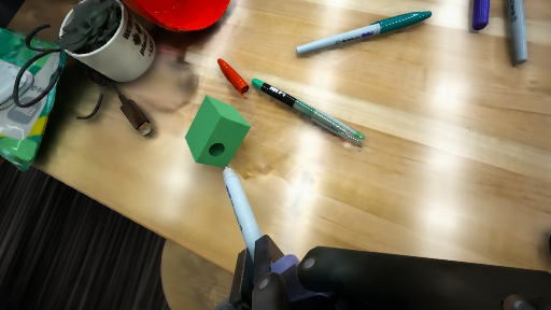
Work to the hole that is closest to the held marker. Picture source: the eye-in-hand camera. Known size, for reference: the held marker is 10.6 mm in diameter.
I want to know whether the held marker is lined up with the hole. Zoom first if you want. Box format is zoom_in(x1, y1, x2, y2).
zoom_in(170, 130, 280, 240)
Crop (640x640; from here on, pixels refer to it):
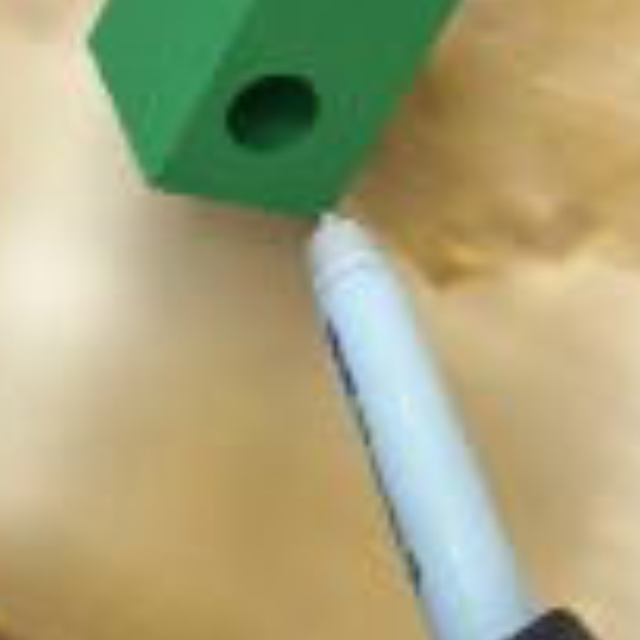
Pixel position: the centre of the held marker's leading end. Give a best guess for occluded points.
(325, 213)
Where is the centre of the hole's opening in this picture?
(273, 114)
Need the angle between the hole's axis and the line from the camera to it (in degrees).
39.5
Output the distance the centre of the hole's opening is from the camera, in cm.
19.3 cm
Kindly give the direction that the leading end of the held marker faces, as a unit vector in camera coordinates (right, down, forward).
[-0.39, -0.57, 0.72]
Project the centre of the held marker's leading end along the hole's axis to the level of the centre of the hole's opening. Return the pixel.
(276, 125)
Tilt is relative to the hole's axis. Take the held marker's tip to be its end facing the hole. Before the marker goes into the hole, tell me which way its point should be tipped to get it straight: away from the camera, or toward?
Toward
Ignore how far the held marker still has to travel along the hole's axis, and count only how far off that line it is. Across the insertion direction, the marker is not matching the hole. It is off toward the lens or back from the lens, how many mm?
Back from the lens, 2.1 mm.
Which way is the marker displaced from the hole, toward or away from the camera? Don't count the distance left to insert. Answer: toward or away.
away
